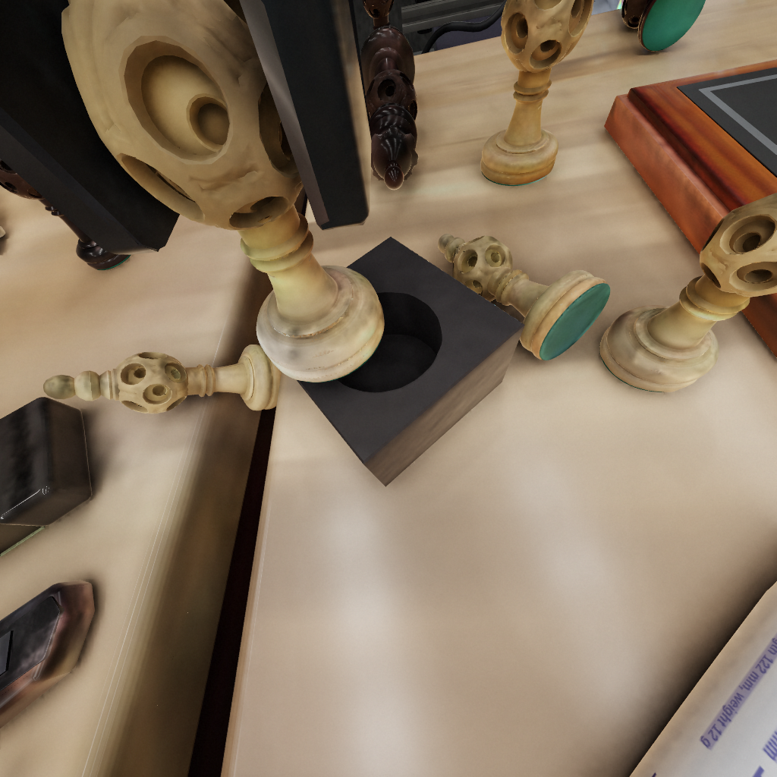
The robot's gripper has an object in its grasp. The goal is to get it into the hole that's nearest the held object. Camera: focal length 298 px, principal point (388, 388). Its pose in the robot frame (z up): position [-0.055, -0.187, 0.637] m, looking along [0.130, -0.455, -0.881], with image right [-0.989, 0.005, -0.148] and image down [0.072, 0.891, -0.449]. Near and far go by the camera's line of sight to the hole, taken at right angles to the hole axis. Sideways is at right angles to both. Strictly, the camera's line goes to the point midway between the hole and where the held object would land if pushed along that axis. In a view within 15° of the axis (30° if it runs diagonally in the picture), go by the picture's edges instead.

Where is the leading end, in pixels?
(326, 332)
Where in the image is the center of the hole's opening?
(380, 337)
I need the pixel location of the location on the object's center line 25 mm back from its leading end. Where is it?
(282, 249)
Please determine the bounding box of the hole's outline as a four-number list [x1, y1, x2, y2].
[321, 292, 441, 392]
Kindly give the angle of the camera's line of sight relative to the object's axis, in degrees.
43
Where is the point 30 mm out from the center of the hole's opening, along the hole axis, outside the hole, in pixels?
(351, 240)
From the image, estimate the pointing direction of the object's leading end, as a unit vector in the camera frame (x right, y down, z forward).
[0.15, 0.46, 0.88]
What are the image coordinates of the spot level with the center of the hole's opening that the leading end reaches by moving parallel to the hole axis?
(333, 345)
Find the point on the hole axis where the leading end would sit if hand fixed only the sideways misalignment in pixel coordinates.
(376, 324)
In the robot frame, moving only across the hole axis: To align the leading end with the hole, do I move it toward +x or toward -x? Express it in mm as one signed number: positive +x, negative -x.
-13.1
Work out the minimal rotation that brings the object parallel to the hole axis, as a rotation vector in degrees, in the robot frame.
[0, 0, 0]
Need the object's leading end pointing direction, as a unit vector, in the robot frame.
[0.00, 0.01, -1.00]
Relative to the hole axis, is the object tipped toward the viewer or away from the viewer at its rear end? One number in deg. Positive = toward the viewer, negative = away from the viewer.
0
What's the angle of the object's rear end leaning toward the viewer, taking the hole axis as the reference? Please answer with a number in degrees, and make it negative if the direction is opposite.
0
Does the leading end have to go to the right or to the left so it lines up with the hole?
Right
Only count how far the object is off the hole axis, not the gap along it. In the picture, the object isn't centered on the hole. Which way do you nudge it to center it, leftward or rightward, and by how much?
Rightward, 12.6 mm
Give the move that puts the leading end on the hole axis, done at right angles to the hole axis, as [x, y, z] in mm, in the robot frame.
[-13.1, -1.0, 0.0]
